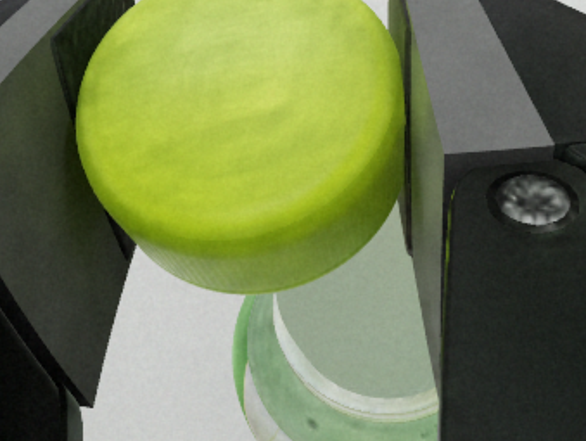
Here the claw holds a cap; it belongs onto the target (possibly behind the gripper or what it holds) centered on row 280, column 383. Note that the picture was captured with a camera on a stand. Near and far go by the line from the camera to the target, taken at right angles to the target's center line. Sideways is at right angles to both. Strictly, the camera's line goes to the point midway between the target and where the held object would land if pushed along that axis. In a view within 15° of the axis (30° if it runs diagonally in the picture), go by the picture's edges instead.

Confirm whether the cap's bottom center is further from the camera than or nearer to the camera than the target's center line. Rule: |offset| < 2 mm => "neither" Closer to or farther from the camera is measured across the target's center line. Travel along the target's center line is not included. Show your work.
Bottom at [253, 144], target at [383, 280]
Gap along the axis ≈ 18.0 mm
Pushed straight on, it lands at [282, 222]
Its miss has a component of 80.3 px further from the camera
Scale that way ≈ 7.6 px/mm
Offset = 80.3 / 7.6 = 10.6 mm
Answer: further

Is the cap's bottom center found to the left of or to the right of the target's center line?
left

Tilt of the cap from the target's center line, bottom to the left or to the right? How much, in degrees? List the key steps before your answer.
Bottom at [253, 144]
10 mm back along its center line: [231, 84]
If it were straight, that would be at [233, 81]
The difference has a component of 2.0 px to the left
At about 11.31 px/mm, that's 2.0 / 11.31 = 0.2 mm
Its tail end leans asin(0.2 / 10) = 1° that way, so its bottom points to the right
Answer: right, 1 deg
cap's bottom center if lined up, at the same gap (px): [379, 217]
